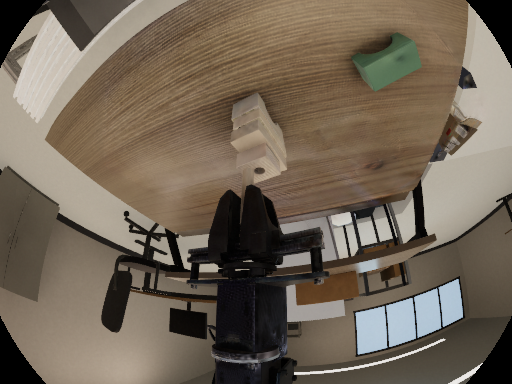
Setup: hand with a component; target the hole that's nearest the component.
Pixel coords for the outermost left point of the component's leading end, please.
(242, 171)

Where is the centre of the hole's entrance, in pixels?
(259, 171)

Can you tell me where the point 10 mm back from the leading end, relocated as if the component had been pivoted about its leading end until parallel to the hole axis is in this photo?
(248, 181)

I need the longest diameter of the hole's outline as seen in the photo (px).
11

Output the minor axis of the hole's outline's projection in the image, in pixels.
7

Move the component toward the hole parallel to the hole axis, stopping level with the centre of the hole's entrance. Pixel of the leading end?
(248, 165)

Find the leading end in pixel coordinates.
(248, 171)

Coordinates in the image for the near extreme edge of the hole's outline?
(259, 167)

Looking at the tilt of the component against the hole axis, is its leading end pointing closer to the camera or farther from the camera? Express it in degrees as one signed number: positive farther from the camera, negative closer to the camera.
+0.5

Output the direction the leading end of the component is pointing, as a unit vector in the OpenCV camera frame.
[0.01, -0.84, 0.55]

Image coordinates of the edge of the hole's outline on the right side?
(265, 171)

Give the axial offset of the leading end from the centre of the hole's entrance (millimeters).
6

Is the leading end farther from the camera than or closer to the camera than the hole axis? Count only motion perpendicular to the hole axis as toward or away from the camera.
Closer

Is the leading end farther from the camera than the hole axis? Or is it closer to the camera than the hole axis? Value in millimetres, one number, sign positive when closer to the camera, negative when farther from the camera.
+8
